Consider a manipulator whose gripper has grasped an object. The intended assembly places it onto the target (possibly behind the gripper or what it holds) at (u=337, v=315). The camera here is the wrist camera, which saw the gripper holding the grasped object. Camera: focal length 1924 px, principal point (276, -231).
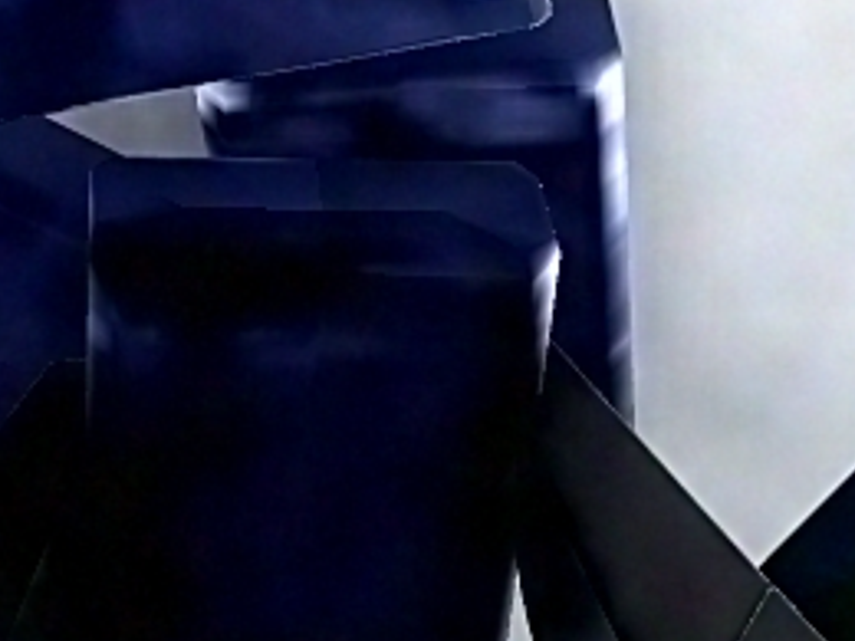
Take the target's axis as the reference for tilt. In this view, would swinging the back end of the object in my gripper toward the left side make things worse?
No
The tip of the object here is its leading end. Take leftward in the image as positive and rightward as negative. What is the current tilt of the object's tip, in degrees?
5°
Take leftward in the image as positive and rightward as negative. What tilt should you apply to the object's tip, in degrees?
-5°
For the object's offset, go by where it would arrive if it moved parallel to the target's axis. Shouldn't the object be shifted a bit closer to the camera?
Yes
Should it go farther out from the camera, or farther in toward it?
Farther in toward the camera, 1.9 mm.
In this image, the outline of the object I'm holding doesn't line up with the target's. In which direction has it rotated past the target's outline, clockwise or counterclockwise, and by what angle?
Clockwise, 9°.
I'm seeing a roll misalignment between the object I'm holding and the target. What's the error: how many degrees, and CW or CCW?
9° CW
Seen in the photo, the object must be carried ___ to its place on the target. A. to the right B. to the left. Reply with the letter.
A
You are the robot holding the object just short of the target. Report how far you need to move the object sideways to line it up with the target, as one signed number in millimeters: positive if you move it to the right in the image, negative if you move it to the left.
+3.3 mm
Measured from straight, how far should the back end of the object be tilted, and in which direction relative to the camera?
5°, away from the camera
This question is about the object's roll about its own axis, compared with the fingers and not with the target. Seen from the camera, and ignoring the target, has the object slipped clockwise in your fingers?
Yes
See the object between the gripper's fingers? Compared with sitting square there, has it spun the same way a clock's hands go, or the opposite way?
It has spun the same way as a clock's hands, by 6°.
